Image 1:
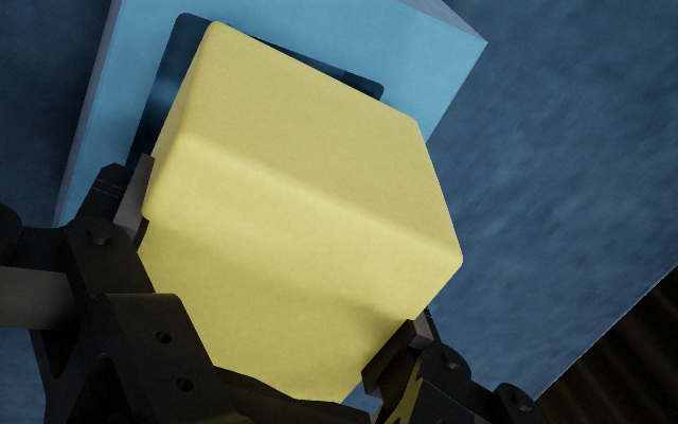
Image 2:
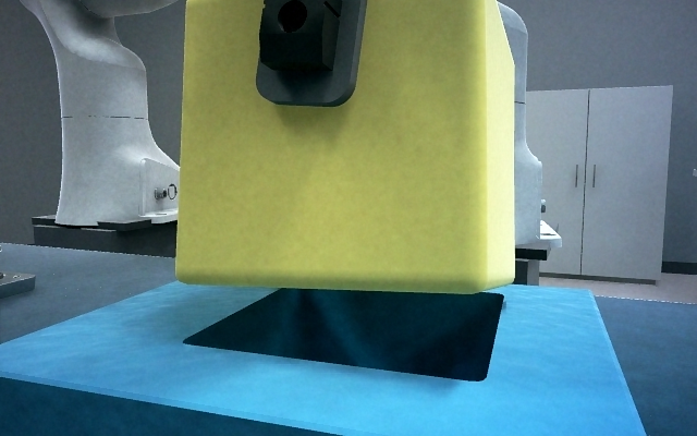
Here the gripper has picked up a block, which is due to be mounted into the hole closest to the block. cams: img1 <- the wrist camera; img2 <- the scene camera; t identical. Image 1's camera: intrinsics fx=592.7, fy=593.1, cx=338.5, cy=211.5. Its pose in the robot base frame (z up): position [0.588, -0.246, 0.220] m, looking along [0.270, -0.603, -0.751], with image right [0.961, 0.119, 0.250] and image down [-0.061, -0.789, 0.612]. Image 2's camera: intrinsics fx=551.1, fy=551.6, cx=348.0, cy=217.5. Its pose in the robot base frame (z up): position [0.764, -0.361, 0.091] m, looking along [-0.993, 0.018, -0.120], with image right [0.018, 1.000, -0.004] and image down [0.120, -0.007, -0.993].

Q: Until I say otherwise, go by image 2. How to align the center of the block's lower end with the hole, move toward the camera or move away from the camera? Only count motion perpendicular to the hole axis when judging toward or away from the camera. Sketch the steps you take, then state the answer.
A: Image 2: leading end at (366, 285), hole at (365, 314)
Image 1: leading end at (271, 158), hole at (249, 143)
Let g be the gap along the axis, d the offset away from image 2's camera, and s the offset to the right in image 2
s ≈ 0.3 mm
In image 2 it looks 7.8 mm out along the axis: 0.96 g + 0.29 d = 7.8
In image 1 it looks 5.7 mm across the axis (right is positive): -0.96 d + 0.29 s = 5.7
Solving: g = 9.9 mm, d = -5.8 mm
Final answer: away

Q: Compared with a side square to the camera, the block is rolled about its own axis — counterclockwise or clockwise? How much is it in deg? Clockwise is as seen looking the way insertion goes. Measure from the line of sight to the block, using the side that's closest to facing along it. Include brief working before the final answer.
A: Across its leading end, its midline runs from (252, 281) to (502, 289)
Square to the camera, that would run from (236, 282) to (499, 287)
So it's rolled about 19° clockwise
Final answer: clockwise, 19°

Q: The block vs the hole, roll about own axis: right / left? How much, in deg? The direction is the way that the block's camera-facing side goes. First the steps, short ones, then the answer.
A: Across its leading end, its midline runs from (252, 281) to (502, 289)
Matched to the hole, that would run from (249, 281) to (503, 289)
So it's rolled about 3° left
Final answer: left, 3°

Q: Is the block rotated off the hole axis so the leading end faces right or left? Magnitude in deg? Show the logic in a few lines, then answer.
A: Leading end at (366, 285)
50 mm back along its center line: (369, 101)
If it were straight, that would be at (366, 92)
The difference has a component of 2.9 px right
At about 3.79 px/mm, that's 2.9 / 3.79 = 0.8 mm
Its tail end leans asin(0.8 / 50) = 1° that way, so its leading end points left
Final answer: left, 1°

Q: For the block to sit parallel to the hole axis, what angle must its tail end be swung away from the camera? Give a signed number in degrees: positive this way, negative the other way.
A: -12

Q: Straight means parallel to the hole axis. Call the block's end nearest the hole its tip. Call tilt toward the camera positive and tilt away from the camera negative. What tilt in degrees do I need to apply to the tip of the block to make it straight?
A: -12°
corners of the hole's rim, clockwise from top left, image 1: (177, 7), (387, 86), (301, 241), (112, 201)
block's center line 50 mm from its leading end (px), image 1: (263, 257)
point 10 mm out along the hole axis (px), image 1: (253, 159)
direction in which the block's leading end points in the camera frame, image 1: [-0.05, -0.59, 0.81]
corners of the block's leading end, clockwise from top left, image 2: (172, 284), (305, 279), (515, 285), (483, 295)
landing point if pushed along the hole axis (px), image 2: (366, 321)
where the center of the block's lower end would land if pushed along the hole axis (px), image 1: (266, 143)

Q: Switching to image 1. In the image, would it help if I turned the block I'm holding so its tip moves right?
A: No

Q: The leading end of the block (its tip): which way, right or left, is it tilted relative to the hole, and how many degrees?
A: Right, 11°
